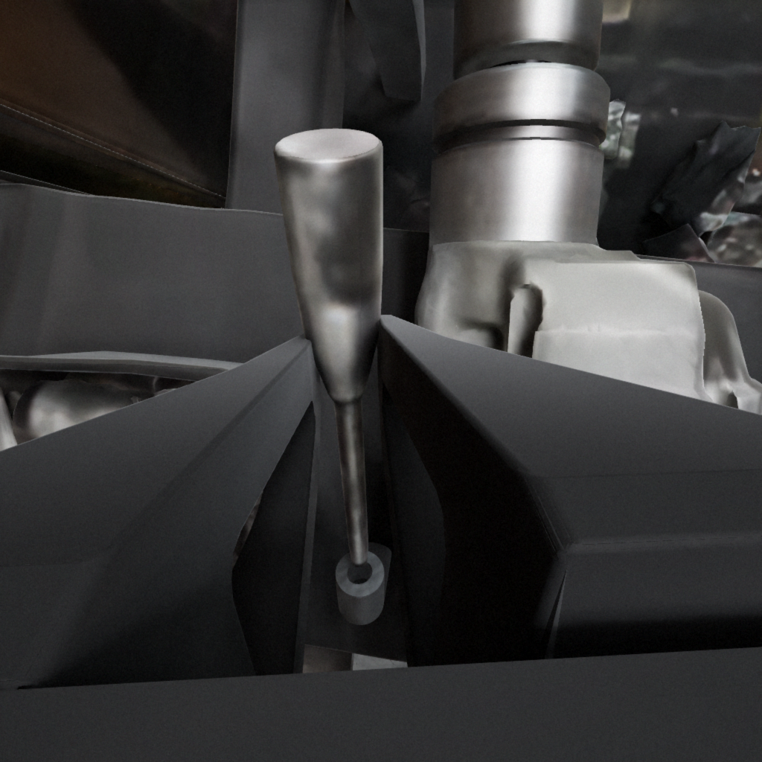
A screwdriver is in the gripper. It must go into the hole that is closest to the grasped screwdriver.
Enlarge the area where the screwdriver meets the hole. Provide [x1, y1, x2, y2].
[310, 500, 430, 620]
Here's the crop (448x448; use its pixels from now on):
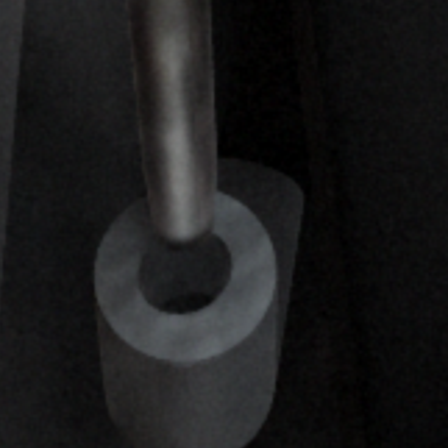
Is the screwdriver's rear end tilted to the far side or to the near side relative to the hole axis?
near side
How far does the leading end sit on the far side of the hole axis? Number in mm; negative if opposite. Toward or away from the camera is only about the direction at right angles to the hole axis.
3.0
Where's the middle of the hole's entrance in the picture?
[185, 270]
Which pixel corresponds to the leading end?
[185, 227]
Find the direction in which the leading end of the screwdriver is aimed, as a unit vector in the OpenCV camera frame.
[0.00, 0.71, 0.70]
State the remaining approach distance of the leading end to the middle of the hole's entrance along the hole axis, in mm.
1.3 mm
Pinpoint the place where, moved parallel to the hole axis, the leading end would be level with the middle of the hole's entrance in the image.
[185, 235]
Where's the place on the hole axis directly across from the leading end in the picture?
[184, 262]
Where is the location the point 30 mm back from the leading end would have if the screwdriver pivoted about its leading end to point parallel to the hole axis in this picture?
[176, 20]
